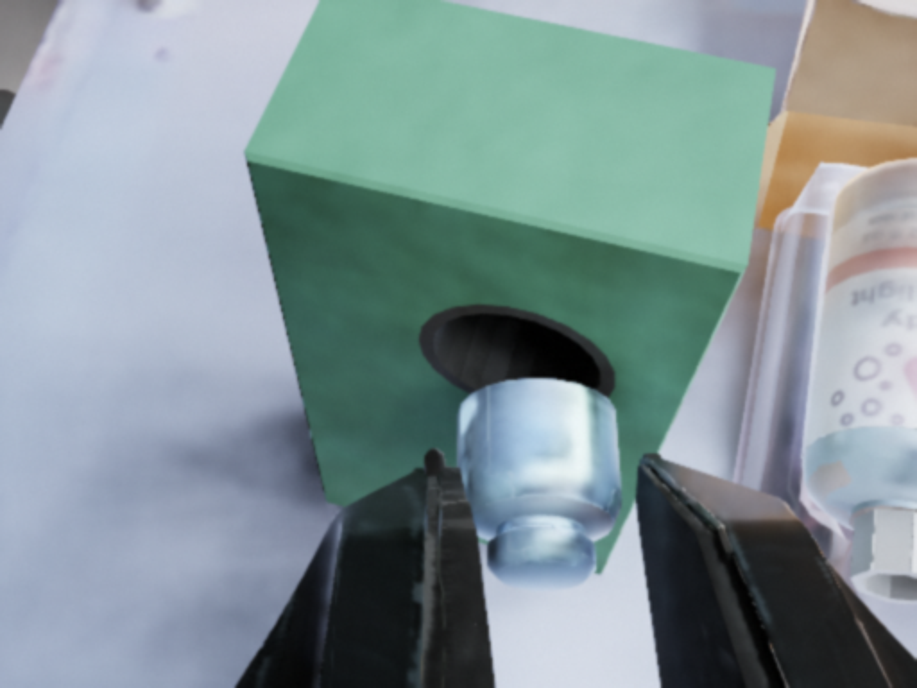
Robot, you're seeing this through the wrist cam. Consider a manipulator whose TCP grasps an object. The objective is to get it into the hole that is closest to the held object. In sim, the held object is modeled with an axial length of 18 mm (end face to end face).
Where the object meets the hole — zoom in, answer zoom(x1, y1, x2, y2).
zoom(300, 200, 770, 670)
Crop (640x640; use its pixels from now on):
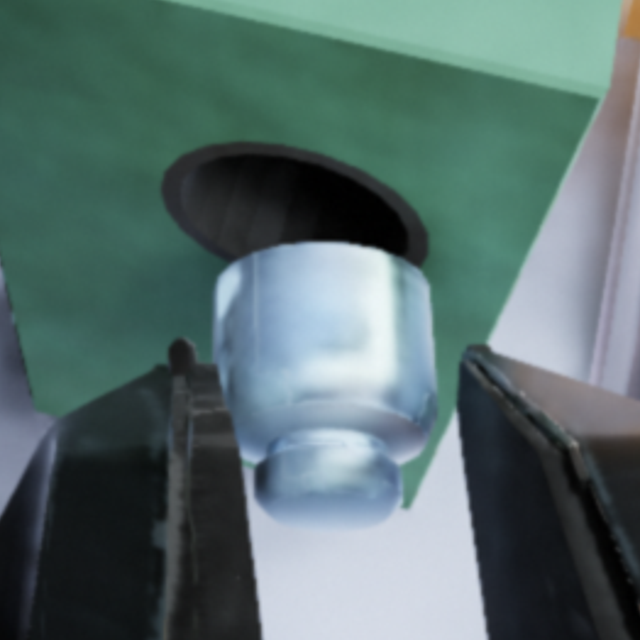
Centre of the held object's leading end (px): [321, 292]
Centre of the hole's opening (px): [292, 221]
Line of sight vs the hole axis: 60.1°
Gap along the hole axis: 4.2 mm
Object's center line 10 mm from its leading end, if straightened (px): [292, 404]
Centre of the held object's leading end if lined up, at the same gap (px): [280, 266]
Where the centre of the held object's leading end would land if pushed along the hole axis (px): [332, 248]
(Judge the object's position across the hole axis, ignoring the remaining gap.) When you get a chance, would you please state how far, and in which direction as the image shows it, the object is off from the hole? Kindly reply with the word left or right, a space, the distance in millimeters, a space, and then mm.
right 3.7 mm
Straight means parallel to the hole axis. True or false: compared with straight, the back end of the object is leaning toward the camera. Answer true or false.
true
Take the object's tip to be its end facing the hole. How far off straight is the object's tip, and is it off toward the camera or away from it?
2.0°, away from the camera
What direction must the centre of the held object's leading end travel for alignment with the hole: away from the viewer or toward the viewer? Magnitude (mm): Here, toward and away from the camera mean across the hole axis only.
2.5 mm toward
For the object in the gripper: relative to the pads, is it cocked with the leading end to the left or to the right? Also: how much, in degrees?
0.8° right
